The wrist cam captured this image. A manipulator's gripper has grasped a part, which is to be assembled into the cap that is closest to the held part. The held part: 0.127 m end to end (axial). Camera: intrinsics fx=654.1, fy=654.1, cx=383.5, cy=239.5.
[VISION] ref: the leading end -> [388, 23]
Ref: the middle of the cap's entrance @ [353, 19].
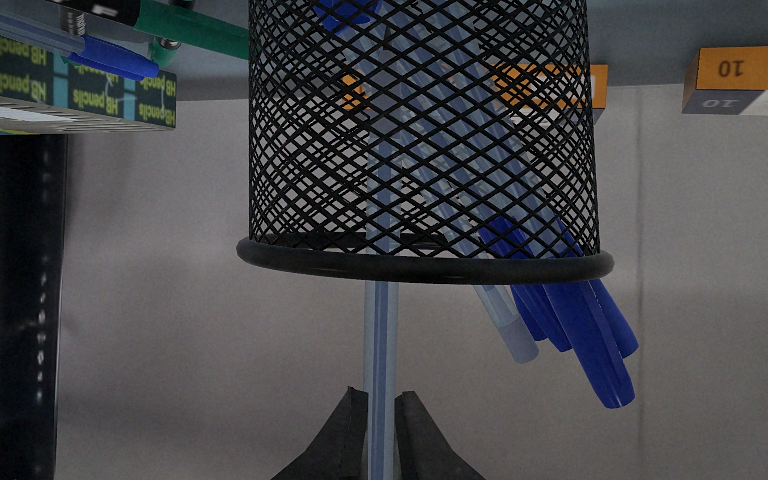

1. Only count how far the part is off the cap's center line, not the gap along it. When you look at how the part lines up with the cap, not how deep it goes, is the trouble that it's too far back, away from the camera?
No
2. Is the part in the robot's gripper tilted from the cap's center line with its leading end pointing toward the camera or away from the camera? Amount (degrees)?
0°
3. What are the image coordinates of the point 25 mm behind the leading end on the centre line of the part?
[385, 140]
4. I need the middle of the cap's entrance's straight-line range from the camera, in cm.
15.1 cm
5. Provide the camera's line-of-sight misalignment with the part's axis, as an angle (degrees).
75
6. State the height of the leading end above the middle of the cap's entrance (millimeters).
1.2
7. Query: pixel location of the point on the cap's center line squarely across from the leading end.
[353, 24]
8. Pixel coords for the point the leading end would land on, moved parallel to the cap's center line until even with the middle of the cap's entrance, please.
[388, 17]
